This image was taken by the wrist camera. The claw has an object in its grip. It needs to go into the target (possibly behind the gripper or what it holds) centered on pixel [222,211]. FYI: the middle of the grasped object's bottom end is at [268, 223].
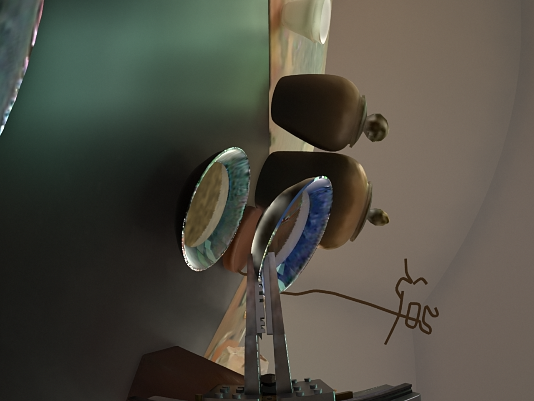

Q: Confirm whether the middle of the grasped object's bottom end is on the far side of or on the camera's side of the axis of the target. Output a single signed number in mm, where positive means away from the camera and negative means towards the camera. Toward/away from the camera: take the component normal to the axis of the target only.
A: 15
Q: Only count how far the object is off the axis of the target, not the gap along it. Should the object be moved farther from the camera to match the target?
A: No
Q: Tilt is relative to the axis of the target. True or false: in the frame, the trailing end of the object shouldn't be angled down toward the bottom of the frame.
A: True
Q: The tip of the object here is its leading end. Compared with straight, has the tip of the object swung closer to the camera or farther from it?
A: farther
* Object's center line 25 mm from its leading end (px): [299, 238]
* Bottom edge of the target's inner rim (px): [202, 268]
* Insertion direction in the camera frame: [-0.92, -0.30, 0.24]
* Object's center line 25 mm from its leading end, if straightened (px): [303, 235]
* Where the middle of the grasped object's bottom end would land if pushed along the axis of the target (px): [231, 209]
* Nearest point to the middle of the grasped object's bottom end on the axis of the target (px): [262, 226]
